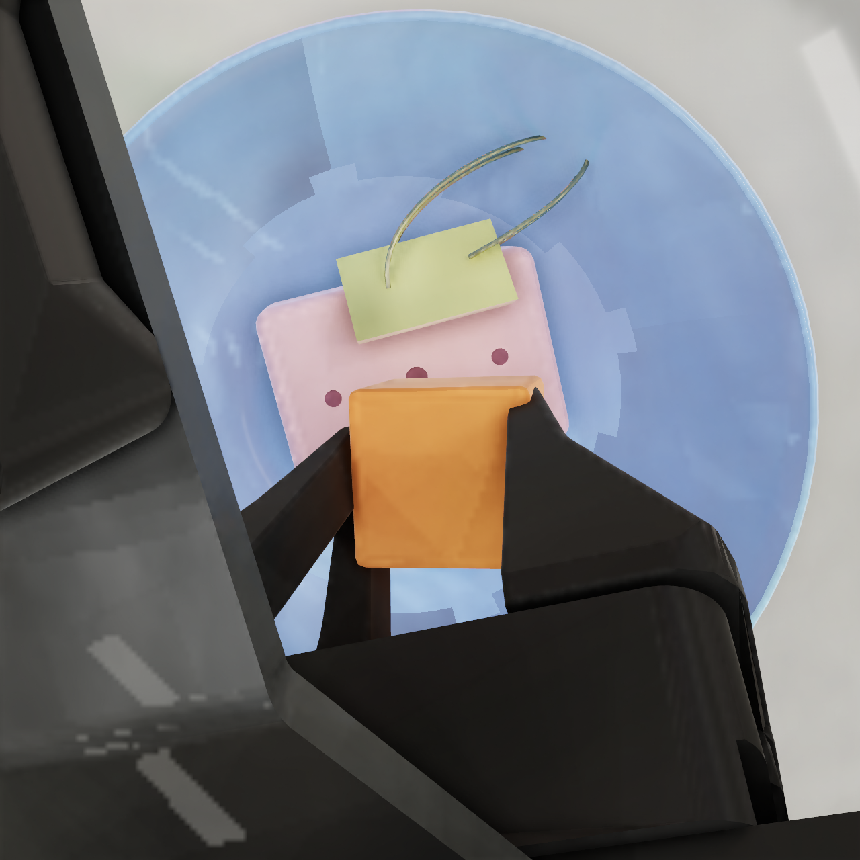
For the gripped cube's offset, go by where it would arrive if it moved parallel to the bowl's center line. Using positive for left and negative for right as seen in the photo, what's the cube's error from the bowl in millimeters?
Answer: -5.8 mm
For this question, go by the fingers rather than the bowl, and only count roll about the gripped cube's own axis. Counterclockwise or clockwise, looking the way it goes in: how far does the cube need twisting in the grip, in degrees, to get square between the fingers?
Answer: counterclockwise, 12.1 degrees
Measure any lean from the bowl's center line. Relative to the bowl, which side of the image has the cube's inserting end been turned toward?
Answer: Right
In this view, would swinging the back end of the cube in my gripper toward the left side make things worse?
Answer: Yes
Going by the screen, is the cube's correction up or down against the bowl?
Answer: The correction is up on the screen.
